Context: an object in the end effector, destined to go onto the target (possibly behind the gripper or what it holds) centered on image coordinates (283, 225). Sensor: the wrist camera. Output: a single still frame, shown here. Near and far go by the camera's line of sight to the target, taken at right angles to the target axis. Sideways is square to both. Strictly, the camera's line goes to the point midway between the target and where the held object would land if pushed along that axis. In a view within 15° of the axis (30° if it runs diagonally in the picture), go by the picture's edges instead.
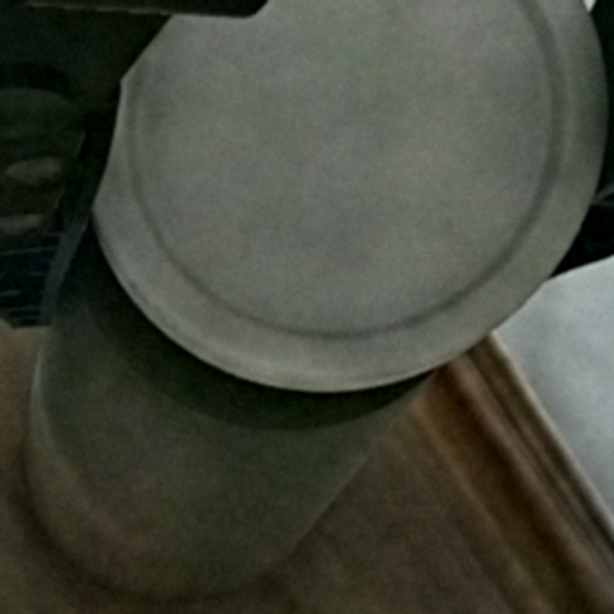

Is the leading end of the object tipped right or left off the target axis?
left
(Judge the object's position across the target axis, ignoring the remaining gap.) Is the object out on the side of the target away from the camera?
Yes
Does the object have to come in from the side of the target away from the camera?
Yes
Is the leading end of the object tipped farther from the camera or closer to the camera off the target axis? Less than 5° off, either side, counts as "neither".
neither
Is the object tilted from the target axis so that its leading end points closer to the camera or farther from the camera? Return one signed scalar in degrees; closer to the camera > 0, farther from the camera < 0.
-2.7
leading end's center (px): (331, 141)
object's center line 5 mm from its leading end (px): (345, 120)
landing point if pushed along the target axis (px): (300, 201)
